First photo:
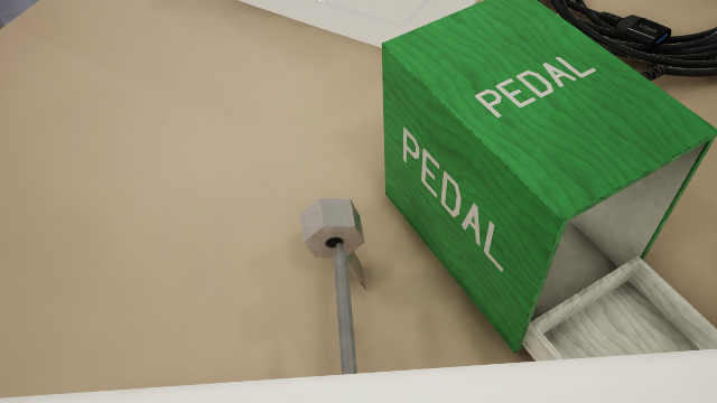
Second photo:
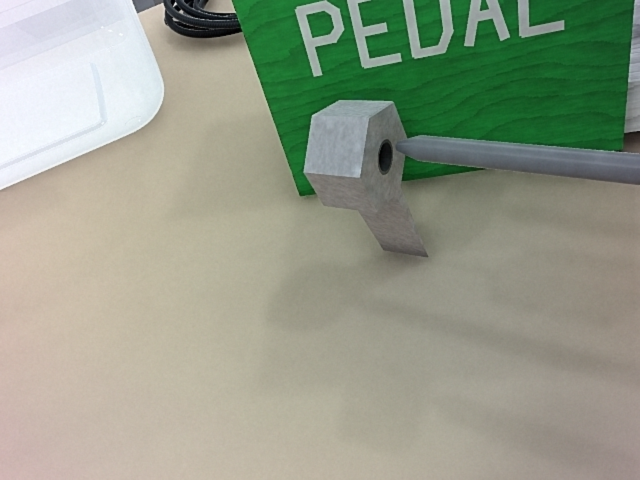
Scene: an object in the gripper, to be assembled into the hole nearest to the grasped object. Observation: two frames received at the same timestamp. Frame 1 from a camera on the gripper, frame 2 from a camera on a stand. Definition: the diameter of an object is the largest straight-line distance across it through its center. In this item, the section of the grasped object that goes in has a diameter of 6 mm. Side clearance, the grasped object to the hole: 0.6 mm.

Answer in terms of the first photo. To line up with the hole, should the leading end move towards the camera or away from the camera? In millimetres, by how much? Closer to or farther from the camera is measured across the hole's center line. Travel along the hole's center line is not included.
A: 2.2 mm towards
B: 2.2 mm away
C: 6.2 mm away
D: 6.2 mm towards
B

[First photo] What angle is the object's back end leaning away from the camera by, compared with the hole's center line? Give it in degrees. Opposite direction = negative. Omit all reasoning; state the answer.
-0.3

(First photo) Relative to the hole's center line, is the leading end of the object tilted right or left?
right

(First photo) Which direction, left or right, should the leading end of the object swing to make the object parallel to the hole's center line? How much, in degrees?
left, 3.3°
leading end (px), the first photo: x=339, y=244
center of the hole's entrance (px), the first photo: x=334, y=242
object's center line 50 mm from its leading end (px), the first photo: x=347, y=352
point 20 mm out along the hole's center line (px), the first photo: x=340, y=282
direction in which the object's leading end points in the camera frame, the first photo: [-0.09, -0.78, 0.62]
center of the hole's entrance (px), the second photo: x=385, y=157
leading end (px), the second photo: x=396, y=145
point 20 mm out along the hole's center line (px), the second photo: x=466, y=163
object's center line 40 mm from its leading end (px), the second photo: x=572, y=163
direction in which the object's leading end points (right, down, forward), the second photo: [-0.82, -0.17, 0.54]
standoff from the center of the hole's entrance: 2.6 mm
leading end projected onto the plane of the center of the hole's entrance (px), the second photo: x=386, y=145
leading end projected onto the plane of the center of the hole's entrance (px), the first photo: x=338, y=239
